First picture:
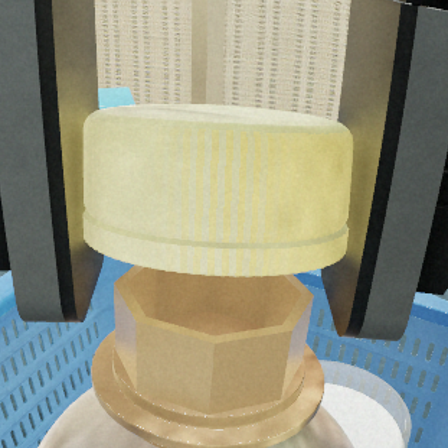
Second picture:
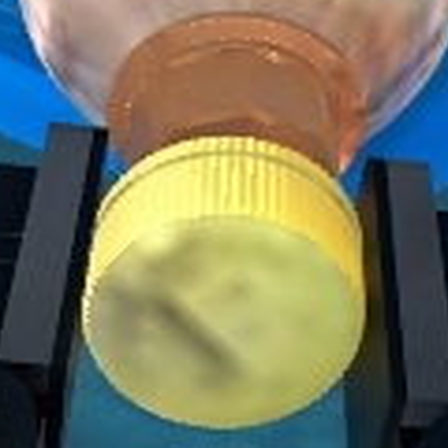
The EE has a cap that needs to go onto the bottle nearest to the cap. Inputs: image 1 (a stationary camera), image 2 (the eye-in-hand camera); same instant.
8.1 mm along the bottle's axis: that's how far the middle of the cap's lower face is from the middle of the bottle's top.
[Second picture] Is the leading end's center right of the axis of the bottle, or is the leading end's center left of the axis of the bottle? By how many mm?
left, 1 mm
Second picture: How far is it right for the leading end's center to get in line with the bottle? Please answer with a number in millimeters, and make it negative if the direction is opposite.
1
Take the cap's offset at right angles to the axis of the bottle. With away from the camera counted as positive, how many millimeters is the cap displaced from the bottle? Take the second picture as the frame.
2 mm
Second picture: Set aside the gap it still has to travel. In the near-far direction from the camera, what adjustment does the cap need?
Move it nearer the camera.
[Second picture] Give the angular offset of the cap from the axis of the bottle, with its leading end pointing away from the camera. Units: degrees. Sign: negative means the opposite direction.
9
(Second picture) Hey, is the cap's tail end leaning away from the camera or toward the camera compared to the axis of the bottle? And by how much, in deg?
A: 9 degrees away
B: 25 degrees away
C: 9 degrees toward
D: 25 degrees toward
C
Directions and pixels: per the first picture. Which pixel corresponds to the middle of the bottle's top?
(213,287)
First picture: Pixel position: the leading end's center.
(215,234)
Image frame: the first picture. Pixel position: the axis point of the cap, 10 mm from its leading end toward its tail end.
(219,149)
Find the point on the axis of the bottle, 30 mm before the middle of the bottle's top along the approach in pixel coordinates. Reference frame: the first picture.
(230,44)
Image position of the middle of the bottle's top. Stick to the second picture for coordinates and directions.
(233,188)
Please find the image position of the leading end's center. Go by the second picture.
(227,249)
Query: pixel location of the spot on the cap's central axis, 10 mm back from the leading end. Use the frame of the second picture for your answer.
(226,304)
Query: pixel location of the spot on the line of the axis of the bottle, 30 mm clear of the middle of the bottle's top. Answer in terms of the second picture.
(229,390)
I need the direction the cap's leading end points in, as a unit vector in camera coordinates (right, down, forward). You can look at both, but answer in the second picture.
[-0.04, -0.47, 0.88]
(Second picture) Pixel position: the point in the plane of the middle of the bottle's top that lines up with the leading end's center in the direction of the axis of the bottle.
(228,200)
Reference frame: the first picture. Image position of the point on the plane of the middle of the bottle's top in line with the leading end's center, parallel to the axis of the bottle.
(210,295)
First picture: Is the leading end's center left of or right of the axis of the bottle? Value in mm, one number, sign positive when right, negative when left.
0
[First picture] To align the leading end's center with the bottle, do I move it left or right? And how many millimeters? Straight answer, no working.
0 mm
